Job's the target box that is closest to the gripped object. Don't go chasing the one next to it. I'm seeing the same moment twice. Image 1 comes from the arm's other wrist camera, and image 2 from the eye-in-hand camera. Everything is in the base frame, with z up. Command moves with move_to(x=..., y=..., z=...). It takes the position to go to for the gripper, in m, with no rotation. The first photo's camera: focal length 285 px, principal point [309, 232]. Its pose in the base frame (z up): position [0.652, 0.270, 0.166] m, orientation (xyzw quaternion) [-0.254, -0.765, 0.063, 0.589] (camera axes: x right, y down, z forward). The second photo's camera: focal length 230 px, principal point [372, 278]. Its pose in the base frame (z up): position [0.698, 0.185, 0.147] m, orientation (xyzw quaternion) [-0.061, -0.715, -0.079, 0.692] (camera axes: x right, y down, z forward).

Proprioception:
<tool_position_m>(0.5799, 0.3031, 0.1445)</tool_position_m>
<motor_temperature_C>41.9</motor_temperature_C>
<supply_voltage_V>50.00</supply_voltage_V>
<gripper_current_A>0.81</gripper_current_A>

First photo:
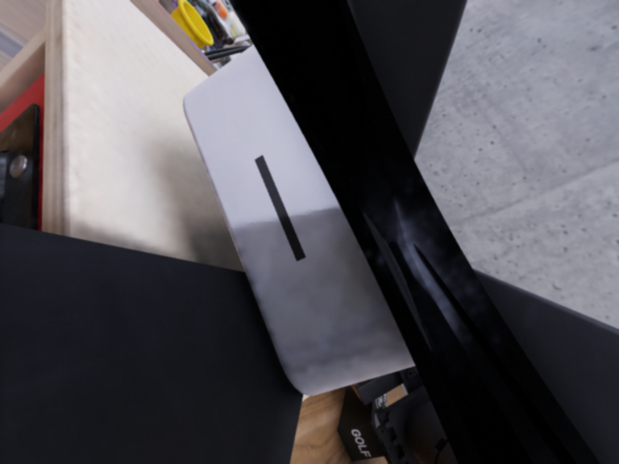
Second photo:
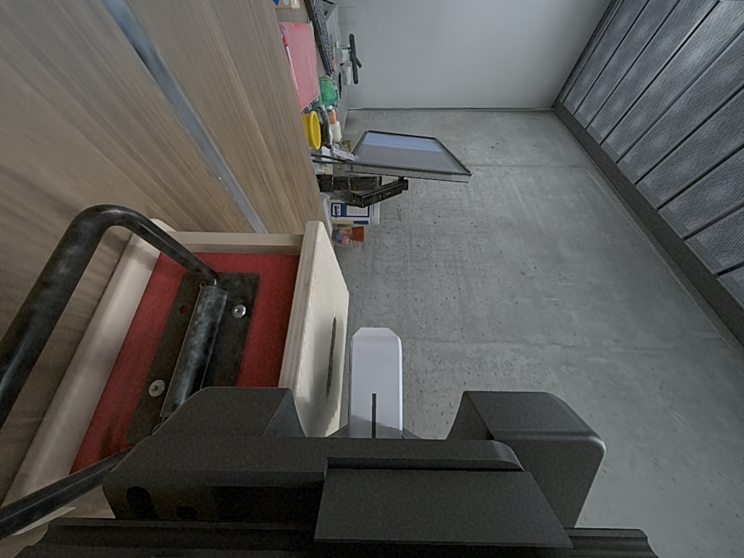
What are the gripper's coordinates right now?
(0.5799, 0.3031, 0.1445)
